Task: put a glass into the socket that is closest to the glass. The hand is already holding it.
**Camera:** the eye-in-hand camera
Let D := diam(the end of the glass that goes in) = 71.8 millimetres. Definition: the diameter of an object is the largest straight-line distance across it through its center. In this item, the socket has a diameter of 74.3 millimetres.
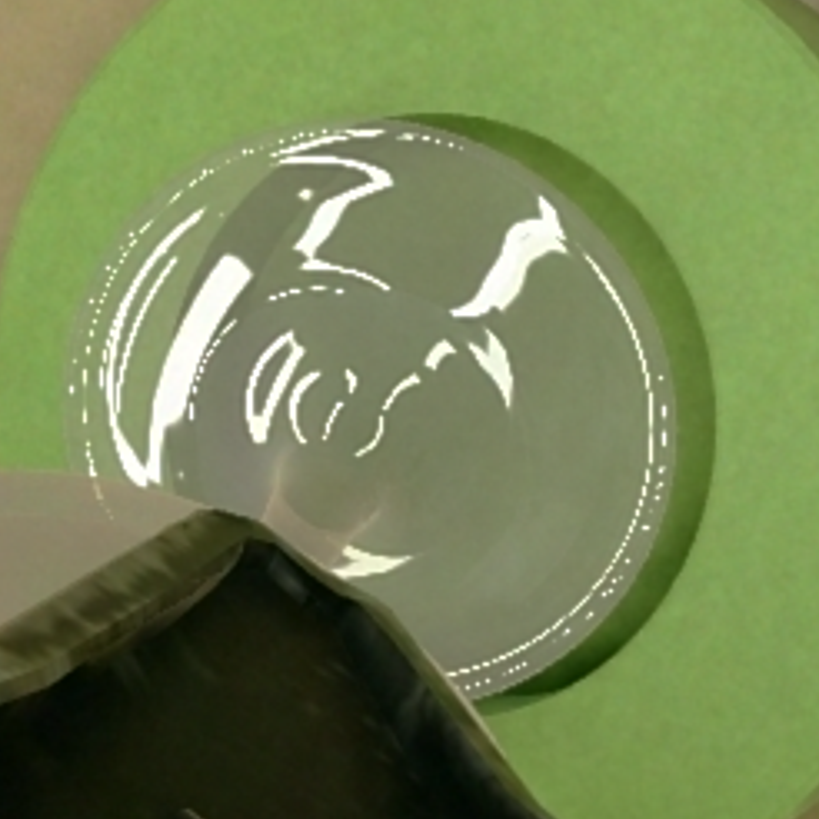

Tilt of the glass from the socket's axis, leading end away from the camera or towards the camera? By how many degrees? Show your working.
Leading end at [369, 419]
30 mm back along its center line: [318, 506]
If it were straight, that would be at [243, 434]
The difference has a component of 56.3 px towards the camera
At about 8.37 px/mm, that's 56.3 / 8.37 = 6.7 mm
Its tail end leans asin(6.7 / 30) = 13° that way, so its leading end points away from the camera
Answer: 13 degrees away
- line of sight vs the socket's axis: 25 degrees
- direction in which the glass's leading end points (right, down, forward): [0.13, -0.30, 0.95]
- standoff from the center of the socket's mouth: 16.4 mm
